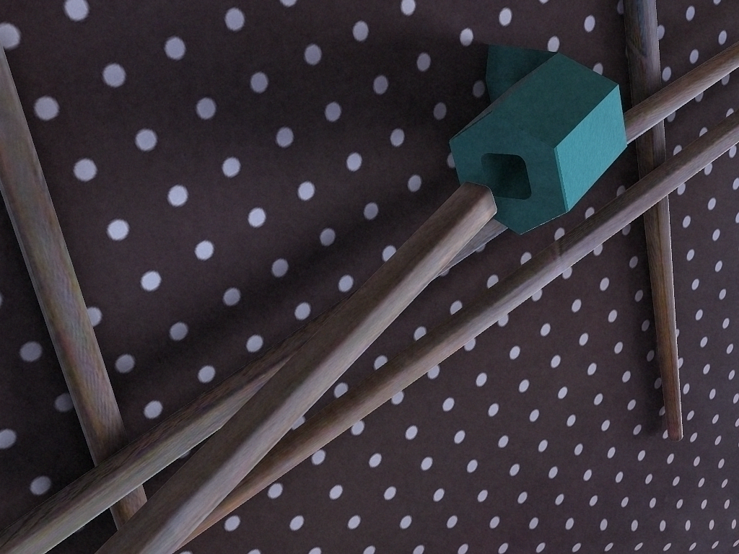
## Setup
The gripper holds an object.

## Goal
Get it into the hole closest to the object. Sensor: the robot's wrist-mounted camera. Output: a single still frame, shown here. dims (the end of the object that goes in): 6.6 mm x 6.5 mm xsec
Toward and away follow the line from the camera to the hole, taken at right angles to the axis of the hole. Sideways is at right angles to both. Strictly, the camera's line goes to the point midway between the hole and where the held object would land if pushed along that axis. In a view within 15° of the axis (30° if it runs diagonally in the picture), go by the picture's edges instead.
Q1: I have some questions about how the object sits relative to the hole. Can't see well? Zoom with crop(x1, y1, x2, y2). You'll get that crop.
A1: crop(380, 110, 580, 310)
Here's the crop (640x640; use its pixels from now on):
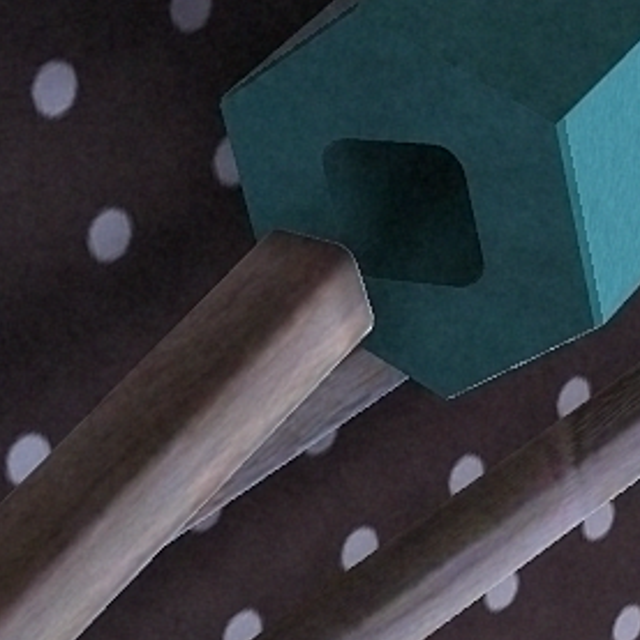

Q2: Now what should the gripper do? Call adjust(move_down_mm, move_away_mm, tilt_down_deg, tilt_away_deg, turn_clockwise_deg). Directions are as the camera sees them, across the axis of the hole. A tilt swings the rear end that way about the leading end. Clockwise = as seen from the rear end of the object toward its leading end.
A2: adjust(0.5, 3.2, -1, -10, -3)

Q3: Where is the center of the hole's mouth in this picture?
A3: (402, 213)

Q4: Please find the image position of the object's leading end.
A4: (325, 275)

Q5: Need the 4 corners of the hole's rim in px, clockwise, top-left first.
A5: (315, 136), (459, 145), (490, 290), (350, 275)

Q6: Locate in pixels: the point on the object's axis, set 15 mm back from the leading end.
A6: (161, 440)

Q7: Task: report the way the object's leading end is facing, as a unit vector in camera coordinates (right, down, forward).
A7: [0.65, -0.65, 0.40]

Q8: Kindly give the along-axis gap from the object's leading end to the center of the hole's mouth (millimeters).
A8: 11

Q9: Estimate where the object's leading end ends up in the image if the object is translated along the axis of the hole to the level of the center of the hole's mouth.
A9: (424, 179)

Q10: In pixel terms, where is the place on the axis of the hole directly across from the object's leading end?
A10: (304, 308)
